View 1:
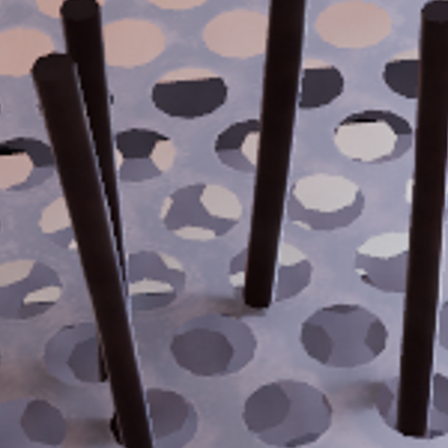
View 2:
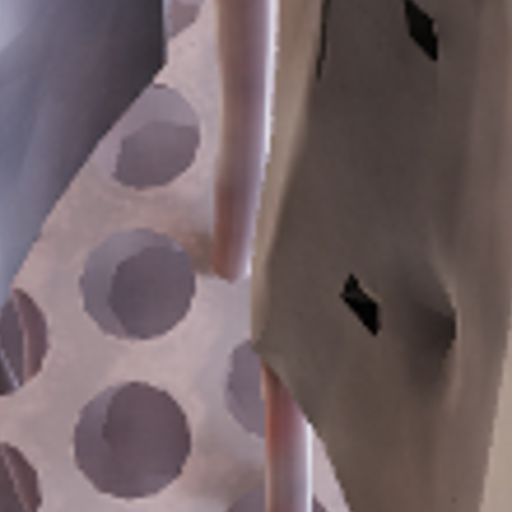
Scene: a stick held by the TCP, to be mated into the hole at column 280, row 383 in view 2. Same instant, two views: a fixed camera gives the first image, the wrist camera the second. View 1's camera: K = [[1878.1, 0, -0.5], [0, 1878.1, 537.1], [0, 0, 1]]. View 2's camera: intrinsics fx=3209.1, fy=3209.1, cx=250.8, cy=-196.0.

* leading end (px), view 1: (258, 298)
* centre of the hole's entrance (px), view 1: (343, 335)
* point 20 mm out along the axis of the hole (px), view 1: (351, 173)
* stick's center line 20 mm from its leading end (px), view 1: (265, 142)
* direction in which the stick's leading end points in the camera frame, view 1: [0.08, 0.56, 0.82]
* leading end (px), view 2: (232, 262)
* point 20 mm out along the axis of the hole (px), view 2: (283, 302)
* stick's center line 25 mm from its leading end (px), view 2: (227, 169)
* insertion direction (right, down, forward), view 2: [0.00, 0.42, 0.91]
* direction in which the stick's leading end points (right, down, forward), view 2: [0.01, 0.36, 0.93]
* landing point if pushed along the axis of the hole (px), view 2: (232, 265)
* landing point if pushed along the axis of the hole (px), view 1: (258, 304)

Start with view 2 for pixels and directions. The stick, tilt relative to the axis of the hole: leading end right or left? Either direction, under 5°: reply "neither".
neither

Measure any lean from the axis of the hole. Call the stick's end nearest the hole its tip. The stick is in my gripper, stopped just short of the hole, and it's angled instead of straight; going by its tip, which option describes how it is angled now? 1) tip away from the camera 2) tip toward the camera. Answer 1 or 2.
1

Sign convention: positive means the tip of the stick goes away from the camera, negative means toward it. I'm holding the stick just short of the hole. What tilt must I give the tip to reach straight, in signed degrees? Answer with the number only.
-3

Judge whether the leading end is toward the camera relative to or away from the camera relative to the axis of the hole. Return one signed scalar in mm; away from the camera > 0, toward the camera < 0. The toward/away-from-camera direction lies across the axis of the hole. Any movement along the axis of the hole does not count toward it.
8

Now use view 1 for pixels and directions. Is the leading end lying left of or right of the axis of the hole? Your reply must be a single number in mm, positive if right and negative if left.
-8

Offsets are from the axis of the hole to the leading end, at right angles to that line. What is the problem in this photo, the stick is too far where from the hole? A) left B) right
A
